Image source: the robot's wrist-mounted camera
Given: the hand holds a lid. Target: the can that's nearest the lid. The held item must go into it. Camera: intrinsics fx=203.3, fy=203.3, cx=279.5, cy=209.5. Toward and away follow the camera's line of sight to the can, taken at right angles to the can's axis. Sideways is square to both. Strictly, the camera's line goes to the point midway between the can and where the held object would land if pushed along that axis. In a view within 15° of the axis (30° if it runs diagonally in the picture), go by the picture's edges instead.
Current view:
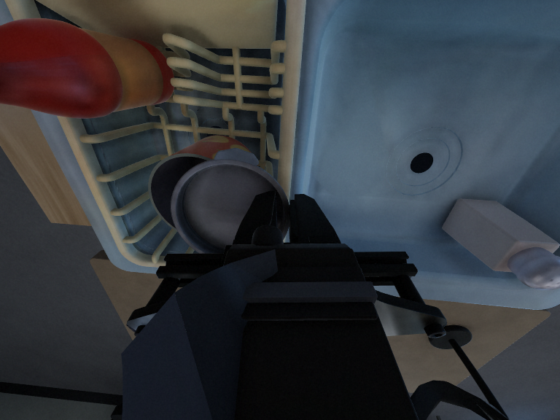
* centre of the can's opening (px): (198, 202)
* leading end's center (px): (234, 211)
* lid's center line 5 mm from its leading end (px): (232, 214)
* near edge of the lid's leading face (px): (262, 171)
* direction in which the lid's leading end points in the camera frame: [-0.03, -0.44, 0.90]
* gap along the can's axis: 9.8 mm
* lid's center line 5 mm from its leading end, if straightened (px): (232, 215)

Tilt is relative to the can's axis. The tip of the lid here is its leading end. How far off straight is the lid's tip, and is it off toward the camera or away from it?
7°, away from the camera

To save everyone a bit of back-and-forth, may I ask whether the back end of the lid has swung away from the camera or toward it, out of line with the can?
Toward

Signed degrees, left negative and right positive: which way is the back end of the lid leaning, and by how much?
+2°

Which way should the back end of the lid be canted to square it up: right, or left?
It should be canted left.

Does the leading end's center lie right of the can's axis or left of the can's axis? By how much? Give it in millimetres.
right, 20.5 mm

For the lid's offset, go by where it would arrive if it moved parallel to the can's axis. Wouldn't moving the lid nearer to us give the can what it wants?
No

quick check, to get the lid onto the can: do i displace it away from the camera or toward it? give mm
away from the camera, 15.9 mm
